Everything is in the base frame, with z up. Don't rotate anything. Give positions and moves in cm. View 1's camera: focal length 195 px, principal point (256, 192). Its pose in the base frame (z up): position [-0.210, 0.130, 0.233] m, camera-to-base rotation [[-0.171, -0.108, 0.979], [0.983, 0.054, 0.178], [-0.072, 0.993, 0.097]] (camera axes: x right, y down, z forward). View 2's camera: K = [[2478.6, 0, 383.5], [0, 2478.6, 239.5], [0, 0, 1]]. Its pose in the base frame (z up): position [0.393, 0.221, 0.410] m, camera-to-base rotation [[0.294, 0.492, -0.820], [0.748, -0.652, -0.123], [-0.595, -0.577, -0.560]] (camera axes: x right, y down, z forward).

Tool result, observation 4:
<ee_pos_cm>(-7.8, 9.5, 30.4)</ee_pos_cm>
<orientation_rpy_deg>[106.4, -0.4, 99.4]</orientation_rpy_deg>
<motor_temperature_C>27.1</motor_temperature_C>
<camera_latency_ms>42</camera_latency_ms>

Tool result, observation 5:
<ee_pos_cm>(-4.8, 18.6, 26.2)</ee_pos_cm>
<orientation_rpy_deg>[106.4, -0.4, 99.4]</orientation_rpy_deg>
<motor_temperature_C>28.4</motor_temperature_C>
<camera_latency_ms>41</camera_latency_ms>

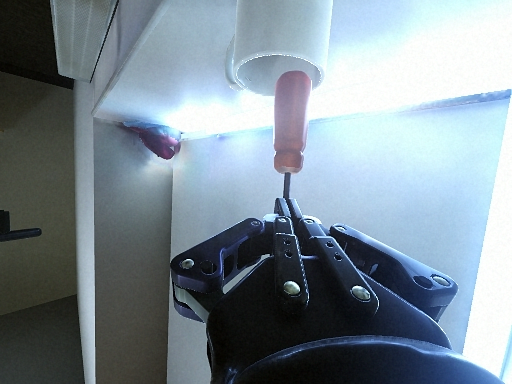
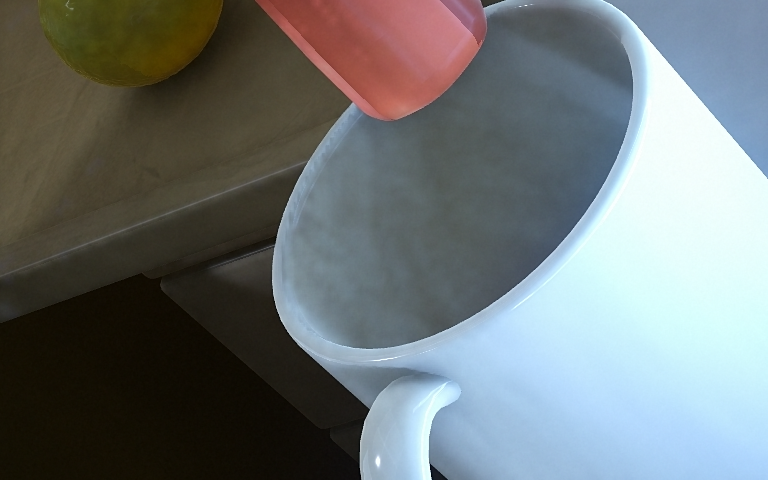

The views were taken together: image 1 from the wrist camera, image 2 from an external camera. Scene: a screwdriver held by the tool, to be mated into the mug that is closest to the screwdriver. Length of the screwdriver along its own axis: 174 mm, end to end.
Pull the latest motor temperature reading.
28.4 C
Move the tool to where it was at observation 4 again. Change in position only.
(-3.0, -9.1, 4.2)
